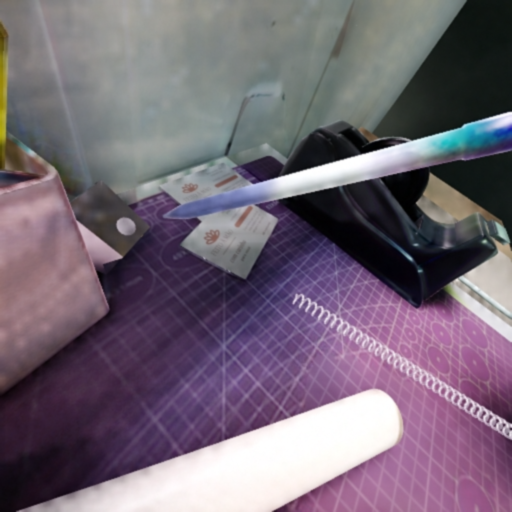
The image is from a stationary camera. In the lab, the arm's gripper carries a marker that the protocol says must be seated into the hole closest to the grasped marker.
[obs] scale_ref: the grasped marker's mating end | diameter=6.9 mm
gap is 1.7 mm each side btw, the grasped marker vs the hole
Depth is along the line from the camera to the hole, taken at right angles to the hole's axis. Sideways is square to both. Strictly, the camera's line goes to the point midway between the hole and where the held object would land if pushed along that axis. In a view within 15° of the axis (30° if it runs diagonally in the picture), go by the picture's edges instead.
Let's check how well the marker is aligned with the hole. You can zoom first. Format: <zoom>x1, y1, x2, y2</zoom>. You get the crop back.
<zoom>80, 160, 200, 280</zoom>
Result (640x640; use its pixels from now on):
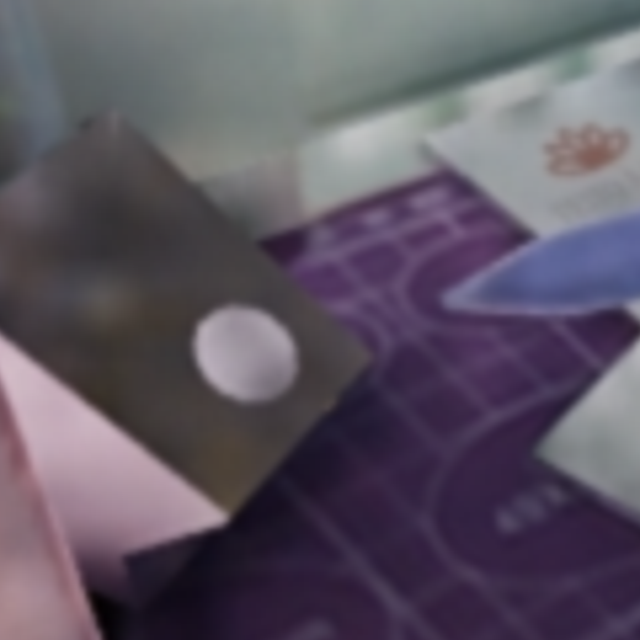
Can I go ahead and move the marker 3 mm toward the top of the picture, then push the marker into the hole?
No. Tilt the marker's back end 6° toward the top of the picture, pivoting on its leading end. Then make that move, and push it straight in.
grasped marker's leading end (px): (449, 301)
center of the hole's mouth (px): (247, 354)
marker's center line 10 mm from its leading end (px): (524, 283)
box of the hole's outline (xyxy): [195, 306, 296, 401]
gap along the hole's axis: 35 mm
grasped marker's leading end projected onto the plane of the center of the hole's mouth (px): (263, 383)
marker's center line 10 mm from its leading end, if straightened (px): (516, 272)
